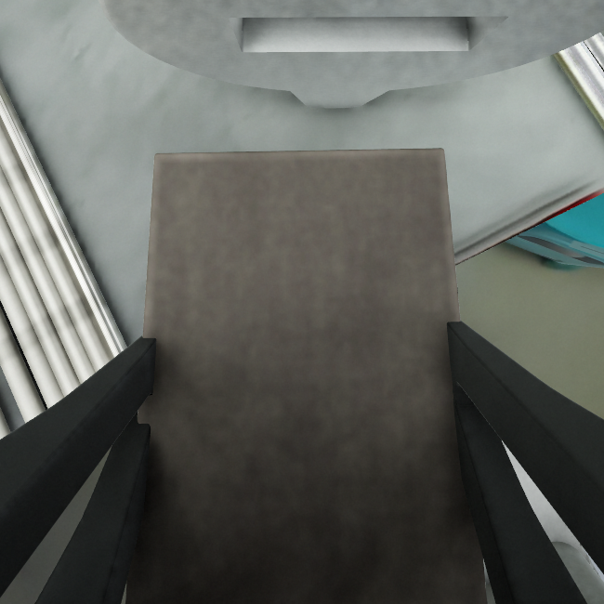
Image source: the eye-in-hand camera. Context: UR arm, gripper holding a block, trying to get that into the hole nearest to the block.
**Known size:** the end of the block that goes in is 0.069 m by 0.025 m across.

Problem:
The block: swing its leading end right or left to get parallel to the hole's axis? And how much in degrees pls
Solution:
Right, 1°
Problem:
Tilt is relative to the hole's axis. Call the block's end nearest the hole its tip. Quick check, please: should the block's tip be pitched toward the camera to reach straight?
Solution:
Yes
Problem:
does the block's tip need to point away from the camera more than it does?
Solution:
no
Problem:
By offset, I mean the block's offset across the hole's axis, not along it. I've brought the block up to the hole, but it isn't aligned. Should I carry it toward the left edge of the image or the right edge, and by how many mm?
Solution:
The right edge, 17 mm
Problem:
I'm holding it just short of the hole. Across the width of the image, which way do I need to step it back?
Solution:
To the right.
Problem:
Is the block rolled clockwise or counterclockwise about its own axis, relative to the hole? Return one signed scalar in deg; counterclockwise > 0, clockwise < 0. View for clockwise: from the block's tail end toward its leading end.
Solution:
1
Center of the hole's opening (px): [361, 36]
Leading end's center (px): [299, 158]
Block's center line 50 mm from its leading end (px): [302, 366]
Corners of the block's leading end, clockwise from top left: [153, 152], [445, 147], [418, 163], [182, 167]
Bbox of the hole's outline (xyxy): [228, 16, 509, 52]
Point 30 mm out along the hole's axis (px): [365, 143]
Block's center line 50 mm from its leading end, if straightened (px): [301, 361]
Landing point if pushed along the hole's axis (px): [298, 36]
